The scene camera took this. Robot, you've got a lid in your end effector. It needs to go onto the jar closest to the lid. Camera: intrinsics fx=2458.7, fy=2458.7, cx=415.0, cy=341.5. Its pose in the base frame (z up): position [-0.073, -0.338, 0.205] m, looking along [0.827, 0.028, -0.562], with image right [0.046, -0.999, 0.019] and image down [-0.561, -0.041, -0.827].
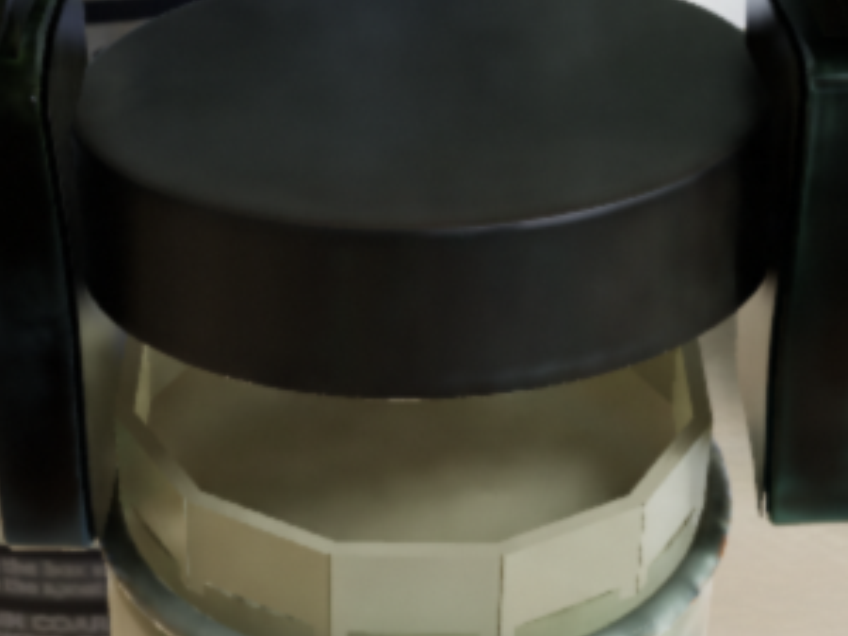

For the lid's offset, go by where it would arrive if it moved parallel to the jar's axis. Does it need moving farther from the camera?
No.

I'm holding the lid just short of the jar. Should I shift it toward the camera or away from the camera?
I should shift it toward the camera.

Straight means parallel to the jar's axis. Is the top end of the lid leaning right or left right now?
Left

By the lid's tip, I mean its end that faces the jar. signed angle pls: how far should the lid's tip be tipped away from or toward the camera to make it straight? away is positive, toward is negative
+6.5°

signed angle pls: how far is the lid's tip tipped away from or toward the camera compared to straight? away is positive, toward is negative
-6.5°

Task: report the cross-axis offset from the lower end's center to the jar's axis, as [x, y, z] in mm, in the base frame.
[-2.7, 0.9, 0.0]

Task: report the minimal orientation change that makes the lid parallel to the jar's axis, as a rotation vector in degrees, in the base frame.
[3, -6, 0]

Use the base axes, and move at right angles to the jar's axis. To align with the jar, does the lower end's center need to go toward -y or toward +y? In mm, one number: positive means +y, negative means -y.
0.9

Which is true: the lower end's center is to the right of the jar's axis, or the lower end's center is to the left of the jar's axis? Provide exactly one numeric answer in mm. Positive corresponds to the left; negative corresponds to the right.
-1.0

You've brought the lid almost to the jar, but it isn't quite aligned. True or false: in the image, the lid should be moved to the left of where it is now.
True
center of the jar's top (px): (411, 370)
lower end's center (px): (428, 232)
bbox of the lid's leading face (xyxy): [79, 100, 777, 401]
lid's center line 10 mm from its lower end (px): (424, 103)
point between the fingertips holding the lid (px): (432, 490)
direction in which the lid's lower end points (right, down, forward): [0.03, 0.88, 0.46]
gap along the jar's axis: 10.3 mm
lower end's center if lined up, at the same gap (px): (413, 252)
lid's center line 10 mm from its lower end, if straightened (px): (431, 110)
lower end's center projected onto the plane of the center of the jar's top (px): (425, 350)
